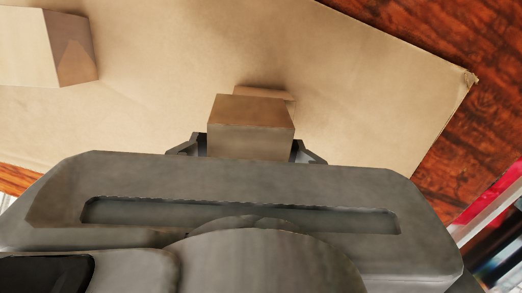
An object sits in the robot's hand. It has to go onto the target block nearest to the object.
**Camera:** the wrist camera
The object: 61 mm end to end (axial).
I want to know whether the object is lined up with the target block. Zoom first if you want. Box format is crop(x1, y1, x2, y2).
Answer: crop(160, 50, 310, 200)
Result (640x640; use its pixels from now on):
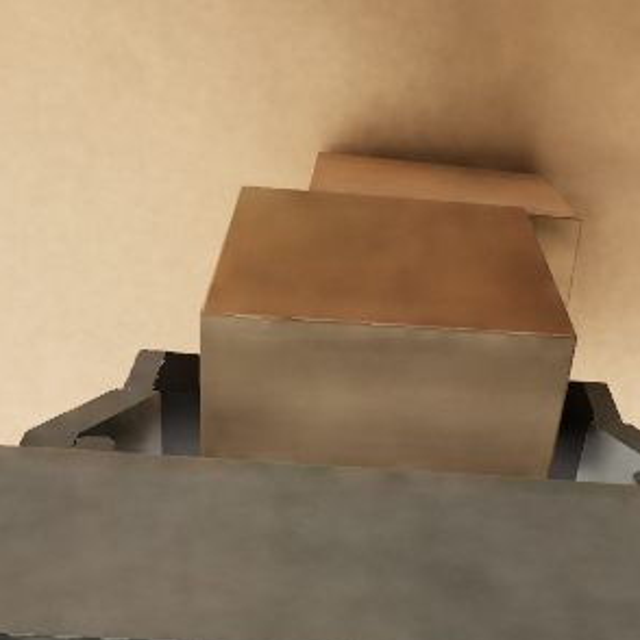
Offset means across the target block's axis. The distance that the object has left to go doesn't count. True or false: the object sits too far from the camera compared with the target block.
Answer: False
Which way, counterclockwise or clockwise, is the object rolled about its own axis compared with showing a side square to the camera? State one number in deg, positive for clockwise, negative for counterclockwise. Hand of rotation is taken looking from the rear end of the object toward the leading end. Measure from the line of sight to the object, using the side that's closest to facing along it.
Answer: 6
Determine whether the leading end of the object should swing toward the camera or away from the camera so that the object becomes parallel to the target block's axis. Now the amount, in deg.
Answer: Away, 9°
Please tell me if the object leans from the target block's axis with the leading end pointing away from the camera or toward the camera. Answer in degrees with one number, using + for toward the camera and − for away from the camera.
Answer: 9
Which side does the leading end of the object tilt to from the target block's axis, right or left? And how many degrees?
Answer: Right, 1°
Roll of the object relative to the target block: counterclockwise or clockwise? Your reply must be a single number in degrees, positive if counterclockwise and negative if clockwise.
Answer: 1
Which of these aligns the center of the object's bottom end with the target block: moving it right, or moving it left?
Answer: Right
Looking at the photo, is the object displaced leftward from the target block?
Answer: Yes
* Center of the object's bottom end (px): [373, 324]
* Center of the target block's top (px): [431, 333]
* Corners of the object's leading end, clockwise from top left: [240, 181], [525, 206], [486, 446], [236, 431]
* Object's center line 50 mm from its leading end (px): [376, 449]
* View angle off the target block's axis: 18°
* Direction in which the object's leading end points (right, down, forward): [-0.06, -0.51, 0.86]
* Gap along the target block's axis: 0.0055 m
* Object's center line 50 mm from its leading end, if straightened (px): [376, 407]
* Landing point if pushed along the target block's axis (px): [372, 317]
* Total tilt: 9°
